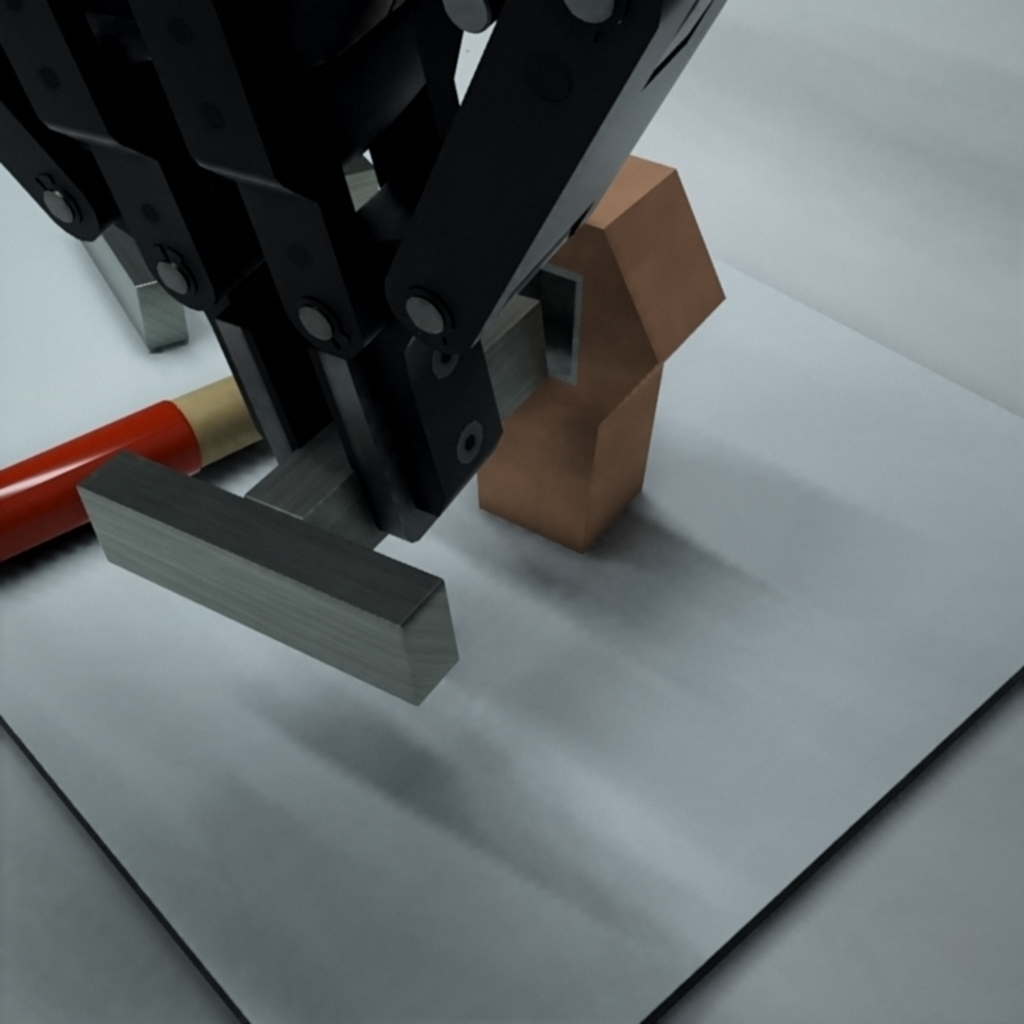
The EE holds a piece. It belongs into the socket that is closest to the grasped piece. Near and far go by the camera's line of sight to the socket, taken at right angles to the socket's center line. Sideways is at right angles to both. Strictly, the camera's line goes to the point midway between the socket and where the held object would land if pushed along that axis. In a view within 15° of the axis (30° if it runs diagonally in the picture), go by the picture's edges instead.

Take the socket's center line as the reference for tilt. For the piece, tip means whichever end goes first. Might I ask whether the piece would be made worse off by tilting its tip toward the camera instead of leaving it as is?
Yes
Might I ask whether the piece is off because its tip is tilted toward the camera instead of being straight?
Yes
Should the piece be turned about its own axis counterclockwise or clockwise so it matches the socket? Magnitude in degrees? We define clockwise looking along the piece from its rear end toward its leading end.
6.1° clockwise
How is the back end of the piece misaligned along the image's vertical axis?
Tilted down
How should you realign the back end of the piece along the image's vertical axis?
Tilt it up
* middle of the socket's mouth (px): [535, 316]
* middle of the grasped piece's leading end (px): [518, 330]
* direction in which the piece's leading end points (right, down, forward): [0.55, -0.59, 0.59]
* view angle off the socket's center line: 44.6°
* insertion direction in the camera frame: [0.55, -0.55, 0.63]
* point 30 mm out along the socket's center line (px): [431, 405]
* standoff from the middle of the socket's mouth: 5.6 mm
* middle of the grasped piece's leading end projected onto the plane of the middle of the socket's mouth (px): [536, 315]
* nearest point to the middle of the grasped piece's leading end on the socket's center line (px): [517, 331]
